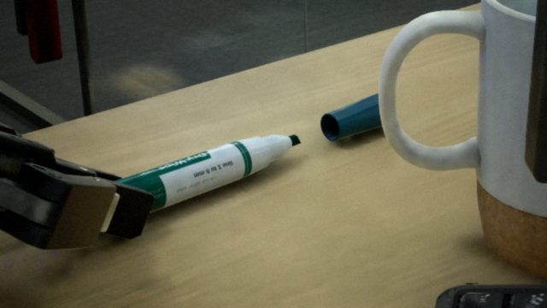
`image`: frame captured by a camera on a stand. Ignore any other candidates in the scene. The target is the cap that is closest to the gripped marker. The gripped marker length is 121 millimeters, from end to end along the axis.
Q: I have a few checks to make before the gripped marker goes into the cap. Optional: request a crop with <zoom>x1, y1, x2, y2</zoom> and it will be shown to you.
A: <zoom>240, 70, 360, 190</zoom>
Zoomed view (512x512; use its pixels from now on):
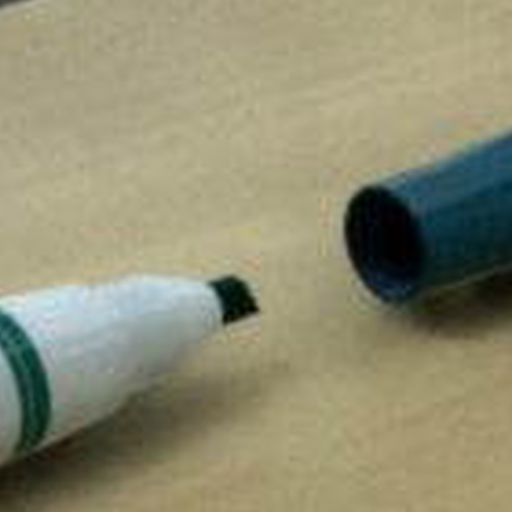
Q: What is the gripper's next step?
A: It's lined up and straight, so guide it straight in.
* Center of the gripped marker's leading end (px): (253, 298)
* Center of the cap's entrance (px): (385, 244)
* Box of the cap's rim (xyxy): [347, 190, 422, 298]
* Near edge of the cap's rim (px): (418, 232)
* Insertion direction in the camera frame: [0.76, -0.27, 0.59]
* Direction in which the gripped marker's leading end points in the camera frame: [0.76, -0.27, 0.60]
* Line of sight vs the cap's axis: 51.3 degrees
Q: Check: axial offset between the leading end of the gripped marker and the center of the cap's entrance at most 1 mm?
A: No
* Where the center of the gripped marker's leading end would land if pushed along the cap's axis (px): (377, 253)
